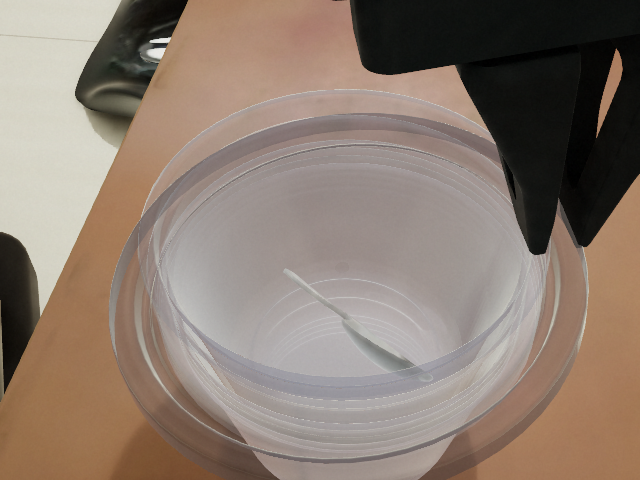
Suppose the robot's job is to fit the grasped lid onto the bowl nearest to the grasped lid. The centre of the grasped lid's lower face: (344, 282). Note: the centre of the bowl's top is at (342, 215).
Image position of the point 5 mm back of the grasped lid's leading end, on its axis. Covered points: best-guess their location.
(342, 270)

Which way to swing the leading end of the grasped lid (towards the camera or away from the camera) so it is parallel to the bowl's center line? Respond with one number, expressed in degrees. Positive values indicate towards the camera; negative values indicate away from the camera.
0

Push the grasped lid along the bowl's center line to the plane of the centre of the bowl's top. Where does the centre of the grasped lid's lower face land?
(344, 298)

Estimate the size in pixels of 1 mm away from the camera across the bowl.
2.5

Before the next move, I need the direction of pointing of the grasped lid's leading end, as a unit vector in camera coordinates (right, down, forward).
[0.12, 0.67, 0.73]

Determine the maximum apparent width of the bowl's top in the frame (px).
413 px

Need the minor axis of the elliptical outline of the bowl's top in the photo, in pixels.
301 px

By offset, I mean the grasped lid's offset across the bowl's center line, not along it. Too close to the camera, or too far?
Too close.

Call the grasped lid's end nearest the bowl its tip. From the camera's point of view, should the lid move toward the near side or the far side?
Toward the far side.

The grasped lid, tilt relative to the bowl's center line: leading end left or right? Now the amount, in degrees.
right, 5 degrees

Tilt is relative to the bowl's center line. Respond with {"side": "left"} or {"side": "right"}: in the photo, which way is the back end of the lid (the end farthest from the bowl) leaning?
{"side": "left"}

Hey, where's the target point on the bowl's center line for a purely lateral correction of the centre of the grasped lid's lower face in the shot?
(342, 198)

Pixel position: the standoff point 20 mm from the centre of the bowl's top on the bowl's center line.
(341, 163)
